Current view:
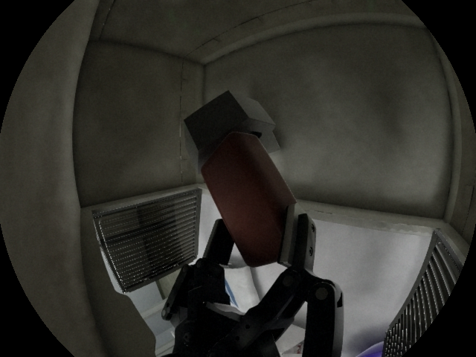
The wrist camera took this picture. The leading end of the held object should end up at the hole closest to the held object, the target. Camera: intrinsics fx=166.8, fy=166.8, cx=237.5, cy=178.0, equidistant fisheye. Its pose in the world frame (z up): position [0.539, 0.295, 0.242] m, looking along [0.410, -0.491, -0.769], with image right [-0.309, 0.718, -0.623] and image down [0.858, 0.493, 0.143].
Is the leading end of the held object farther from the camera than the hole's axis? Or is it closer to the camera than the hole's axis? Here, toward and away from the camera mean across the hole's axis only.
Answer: Closer

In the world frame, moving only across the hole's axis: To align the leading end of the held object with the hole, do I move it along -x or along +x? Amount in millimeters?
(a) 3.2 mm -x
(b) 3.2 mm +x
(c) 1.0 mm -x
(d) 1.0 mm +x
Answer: b

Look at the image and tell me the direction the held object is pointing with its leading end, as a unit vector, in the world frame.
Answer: [-0.47, -0.88, -0.05]

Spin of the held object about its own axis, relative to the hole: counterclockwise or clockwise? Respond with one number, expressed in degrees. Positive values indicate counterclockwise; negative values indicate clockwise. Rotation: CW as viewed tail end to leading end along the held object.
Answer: 1

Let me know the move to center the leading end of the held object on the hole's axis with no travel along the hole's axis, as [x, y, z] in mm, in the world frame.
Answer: [3.2, -1.8, -21.0]

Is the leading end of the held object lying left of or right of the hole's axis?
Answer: Left

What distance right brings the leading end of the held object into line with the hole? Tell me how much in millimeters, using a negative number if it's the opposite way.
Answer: 8.9

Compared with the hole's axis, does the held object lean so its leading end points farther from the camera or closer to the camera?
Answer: Farther

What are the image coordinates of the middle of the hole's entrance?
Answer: [236, 149]

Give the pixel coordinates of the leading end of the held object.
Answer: [225, 150]

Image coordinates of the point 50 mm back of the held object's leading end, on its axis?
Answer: [252, 200]

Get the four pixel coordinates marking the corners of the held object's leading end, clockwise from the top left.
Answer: [229, 129], [252, 133], [222, 164], [199, 166]

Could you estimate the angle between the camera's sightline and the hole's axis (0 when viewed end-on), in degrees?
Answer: 68°

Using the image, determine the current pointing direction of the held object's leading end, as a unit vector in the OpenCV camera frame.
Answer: [-0.45, -0.85, 0.28]

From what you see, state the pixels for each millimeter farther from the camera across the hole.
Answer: 0.4

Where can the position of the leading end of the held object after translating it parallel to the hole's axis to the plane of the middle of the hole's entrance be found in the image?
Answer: [224, 147]

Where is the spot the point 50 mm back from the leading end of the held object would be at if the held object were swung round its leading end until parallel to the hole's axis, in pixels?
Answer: [254, 200]
